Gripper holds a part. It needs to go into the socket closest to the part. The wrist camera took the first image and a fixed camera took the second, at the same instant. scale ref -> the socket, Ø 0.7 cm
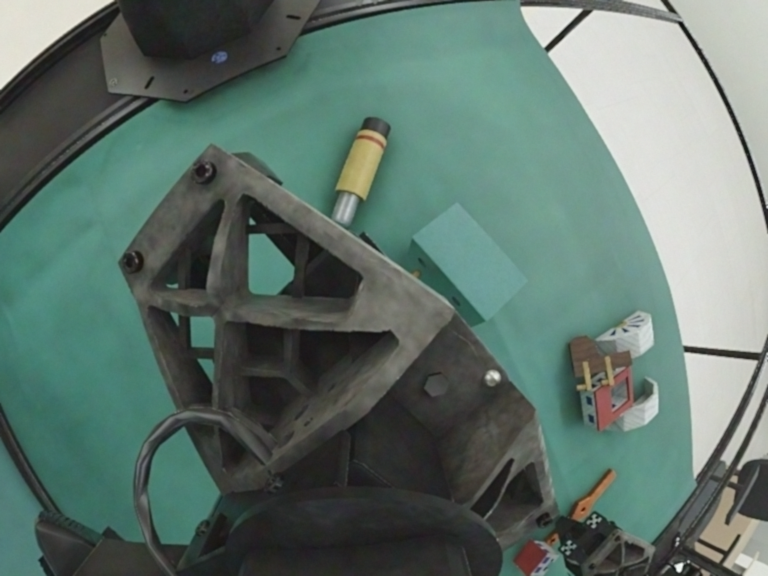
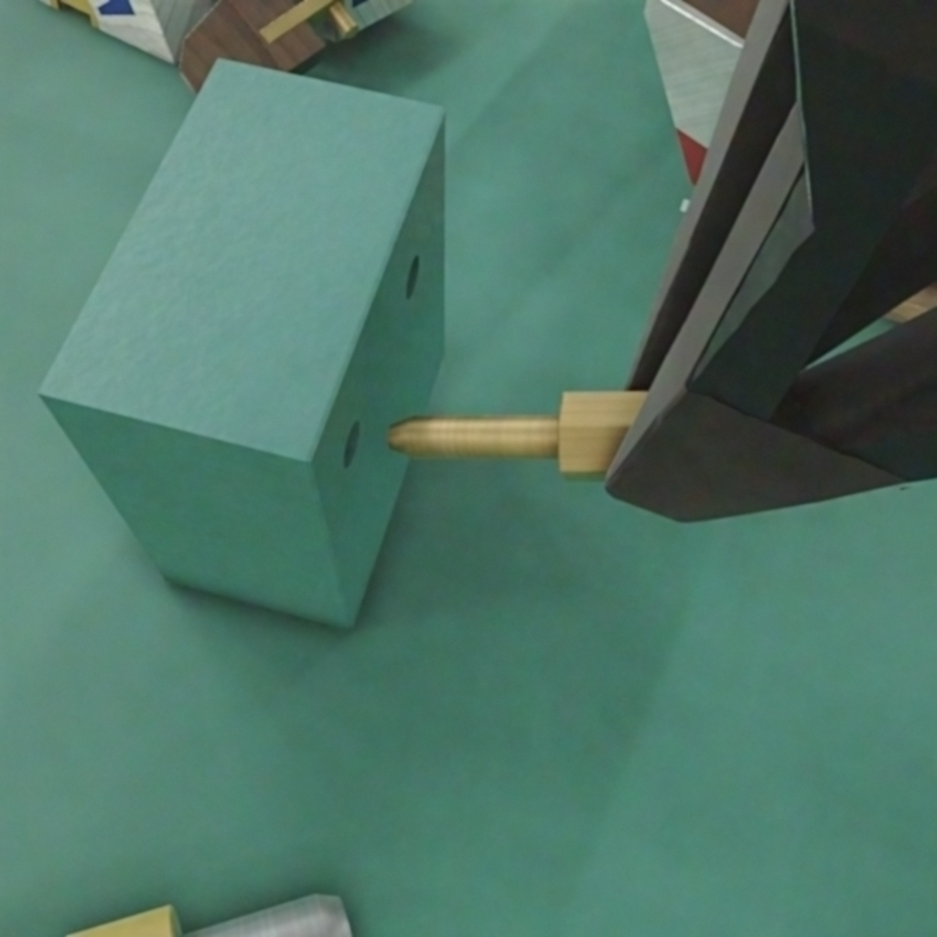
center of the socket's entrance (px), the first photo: (422, 262)
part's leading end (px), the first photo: (419, 271)
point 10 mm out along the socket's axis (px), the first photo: (409, 273)
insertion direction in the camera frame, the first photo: [0.77, -0.62, 0.17]
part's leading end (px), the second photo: (391, 437)
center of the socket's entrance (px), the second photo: (351, 444)
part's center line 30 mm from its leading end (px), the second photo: (604, 437)
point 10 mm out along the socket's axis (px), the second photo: (420, 461)
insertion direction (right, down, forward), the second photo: [-0.97, -0.24, 0.10]
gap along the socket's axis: 4.9 mm
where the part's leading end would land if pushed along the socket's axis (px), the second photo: (358, 428)
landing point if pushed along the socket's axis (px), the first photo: (425, 266)
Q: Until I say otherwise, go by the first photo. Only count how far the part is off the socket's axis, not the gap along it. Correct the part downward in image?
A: No
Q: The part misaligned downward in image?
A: Yes
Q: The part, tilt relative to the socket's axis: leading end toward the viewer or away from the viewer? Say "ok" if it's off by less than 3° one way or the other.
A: away
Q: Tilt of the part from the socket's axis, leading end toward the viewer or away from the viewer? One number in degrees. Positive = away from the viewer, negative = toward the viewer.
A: 15
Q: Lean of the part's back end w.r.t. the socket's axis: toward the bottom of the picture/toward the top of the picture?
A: down
